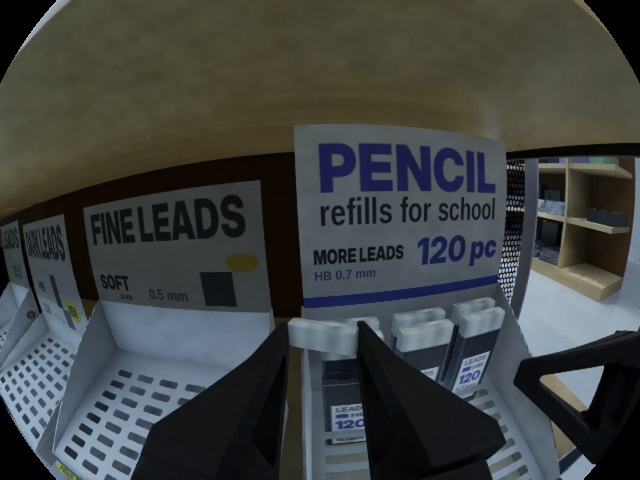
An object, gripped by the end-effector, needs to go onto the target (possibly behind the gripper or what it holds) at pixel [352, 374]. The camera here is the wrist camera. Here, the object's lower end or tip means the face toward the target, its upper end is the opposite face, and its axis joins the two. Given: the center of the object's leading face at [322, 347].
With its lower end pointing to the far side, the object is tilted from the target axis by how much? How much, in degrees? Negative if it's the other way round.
-4
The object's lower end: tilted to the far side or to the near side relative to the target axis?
Near side
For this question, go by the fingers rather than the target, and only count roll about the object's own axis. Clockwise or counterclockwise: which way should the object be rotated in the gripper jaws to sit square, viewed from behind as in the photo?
Counterclockwise
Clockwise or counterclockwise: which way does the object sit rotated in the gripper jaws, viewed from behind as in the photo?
Clockwise
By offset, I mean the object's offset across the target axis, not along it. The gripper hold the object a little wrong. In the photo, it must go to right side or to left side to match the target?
Right side
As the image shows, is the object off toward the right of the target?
No
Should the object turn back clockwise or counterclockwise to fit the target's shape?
counterclockwise
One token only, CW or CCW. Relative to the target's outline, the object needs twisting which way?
CCW
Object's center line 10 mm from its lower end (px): [322, 328]
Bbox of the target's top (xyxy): [322, 367, 382, 381]
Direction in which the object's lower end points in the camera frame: [0.02, 0.99, 0.14]
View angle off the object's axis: 57 degrees
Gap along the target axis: 19 mm
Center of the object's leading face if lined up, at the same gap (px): [354, 345]
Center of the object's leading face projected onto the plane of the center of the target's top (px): [323, 376]
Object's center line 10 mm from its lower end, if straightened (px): [321, 329]
